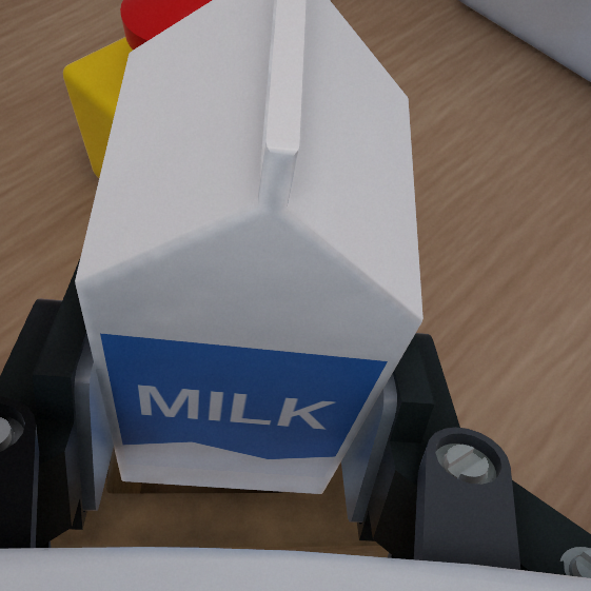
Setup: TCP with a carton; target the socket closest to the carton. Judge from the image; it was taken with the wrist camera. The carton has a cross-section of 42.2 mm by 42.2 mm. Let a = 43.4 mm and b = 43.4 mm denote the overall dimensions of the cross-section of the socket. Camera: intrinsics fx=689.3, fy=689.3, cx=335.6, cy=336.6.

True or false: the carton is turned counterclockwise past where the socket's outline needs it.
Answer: False
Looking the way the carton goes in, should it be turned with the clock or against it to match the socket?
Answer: Against it
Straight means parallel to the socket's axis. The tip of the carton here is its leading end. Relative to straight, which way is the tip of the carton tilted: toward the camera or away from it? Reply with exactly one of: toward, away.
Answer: away
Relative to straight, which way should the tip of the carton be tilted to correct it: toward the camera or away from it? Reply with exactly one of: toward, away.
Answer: toward
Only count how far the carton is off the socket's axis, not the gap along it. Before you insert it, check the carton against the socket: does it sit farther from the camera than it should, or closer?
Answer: Closer
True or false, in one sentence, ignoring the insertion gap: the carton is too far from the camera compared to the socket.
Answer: False, it is not too far from the camera.
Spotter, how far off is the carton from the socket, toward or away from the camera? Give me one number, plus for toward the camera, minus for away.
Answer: +9.6 mm
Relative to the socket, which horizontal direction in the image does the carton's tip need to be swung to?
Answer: Right
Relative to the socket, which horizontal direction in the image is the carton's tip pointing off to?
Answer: Left
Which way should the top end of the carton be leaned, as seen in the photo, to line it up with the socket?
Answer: Left
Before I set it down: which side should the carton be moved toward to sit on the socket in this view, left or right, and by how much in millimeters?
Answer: Left, 7.3 millimeters
